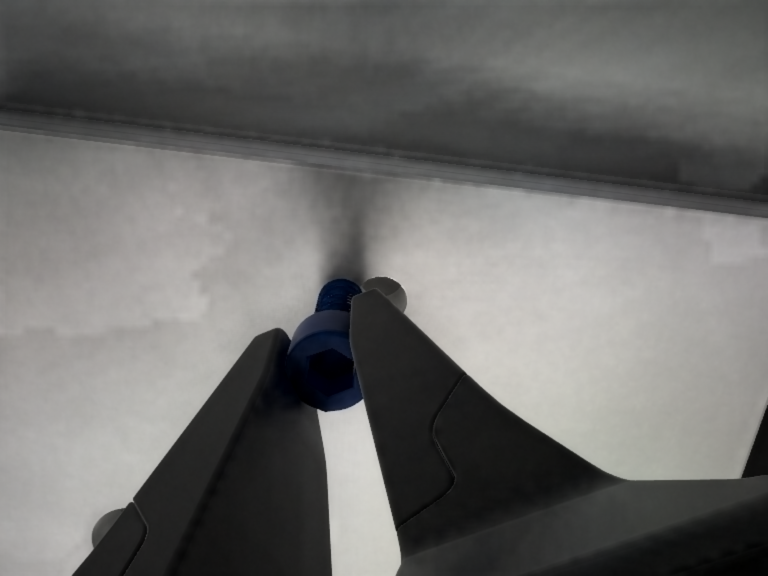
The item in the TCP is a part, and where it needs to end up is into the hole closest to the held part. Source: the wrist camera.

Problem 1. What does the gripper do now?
Move the part 0.007 m right. Then slide it straight in.
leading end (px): x=341, y=299
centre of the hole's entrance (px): x=381, y=301
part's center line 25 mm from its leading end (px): x=331, y=362
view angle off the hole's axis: 21.5°
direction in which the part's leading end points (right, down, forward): [0.00, -0.34, 0.94]
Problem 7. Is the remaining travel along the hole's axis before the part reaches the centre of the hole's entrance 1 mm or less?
yes
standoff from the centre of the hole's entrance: 0.001 m
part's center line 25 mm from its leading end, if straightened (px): x=331, y=362
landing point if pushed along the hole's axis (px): x=341, y=297
